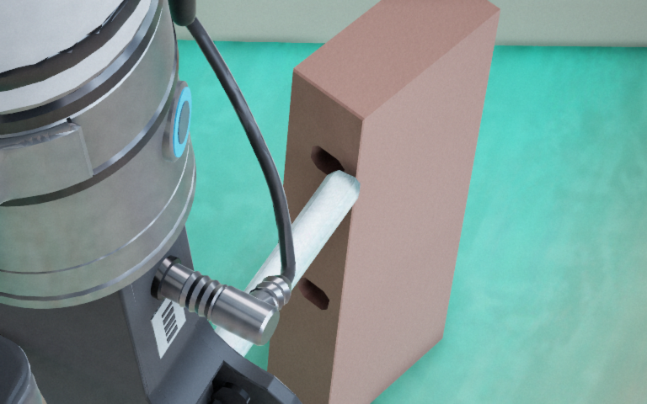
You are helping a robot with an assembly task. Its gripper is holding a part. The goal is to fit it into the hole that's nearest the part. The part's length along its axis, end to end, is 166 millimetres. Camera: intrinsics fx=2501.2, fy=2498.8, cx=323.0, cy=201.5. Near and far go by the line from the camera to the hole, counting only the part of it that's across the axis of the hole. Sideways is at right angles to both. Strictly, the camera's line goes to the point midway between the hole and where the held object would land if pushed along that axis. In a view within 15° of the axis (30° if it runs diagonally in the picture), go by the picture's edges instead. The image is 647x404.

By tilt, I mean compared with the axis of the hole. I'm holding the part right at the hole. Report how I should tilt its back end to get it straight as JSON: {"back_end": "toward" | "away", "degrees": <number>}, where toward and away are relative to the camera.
{"back_end": "away", "degrees": 3.8}
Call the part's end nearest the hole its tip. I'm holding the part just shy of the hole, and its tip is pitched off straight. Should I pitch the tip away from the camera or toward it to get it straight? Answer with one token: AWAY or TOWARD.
TOWARD
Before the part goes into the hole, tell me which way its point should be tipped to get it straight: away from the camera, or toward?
Toward
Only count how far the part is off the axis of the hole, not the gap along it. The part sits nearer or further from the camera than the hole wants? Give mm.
Nearer, 4.3 mm.
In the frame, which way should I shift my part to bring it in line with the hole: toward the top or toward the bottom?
top
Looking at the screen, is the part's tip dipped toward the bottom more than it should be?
No
